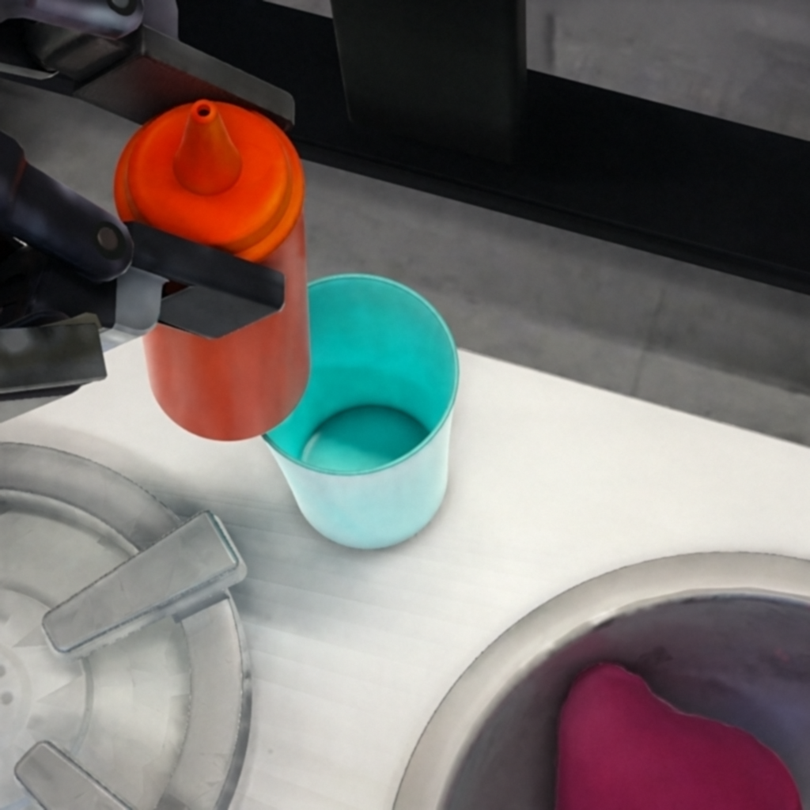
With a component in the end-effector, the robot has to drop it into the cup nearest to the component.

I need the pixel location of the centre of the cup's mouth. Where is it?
(349, 372)
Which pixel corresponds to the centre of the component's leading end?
(229, 367)
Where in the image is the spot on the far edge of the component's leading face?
(211, 294)
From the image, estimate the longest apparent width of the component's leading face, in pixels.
163 px
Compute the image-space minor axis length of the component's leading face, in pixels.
150 px
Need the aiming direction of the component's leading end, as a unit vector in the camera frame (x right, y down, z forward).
[-0.04, 0.37, 0.93]
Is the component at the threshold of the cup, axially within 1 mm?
no
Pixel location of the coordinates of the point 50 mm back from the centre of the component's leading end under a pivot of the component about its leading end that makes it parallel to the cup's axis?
(196, 269)
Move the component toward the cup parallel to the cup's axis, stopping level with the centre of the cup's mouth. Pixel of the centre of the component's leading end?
(233, 379)
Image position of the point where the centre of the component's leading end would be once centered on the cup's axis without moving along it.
(347, 360)
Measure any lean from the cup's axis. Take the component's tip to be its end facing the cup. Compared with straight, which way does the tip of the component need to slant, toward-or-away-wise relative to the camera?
Toward the camera
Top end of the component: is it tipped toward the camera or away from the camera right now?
toward
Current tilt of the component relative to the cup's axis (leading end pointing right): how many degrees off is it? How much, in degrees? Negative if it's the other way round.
-5
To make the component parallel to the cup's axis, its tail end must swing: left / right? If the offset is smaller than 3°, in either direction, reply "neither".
left
